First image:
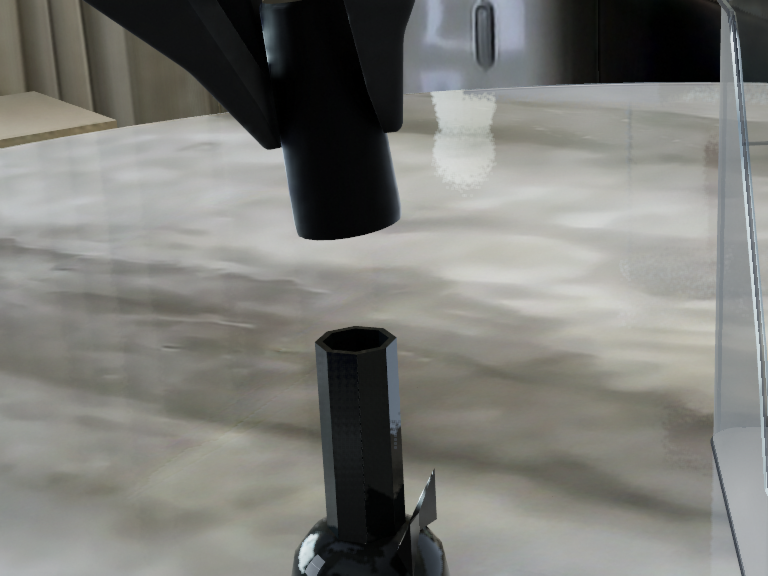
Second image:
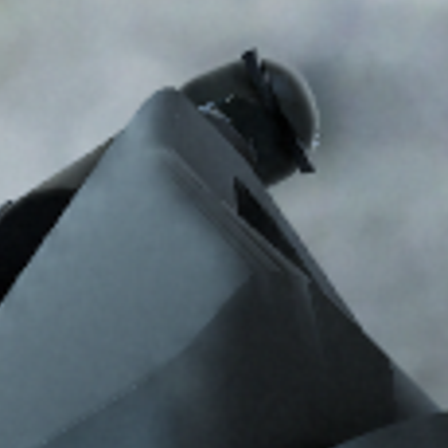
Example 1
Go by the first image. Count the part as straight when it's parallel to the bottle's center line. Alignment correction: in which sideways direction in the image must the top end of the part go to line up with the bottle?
Right
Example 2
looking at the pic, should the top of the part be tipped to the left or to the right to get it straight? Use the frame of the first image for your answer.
right
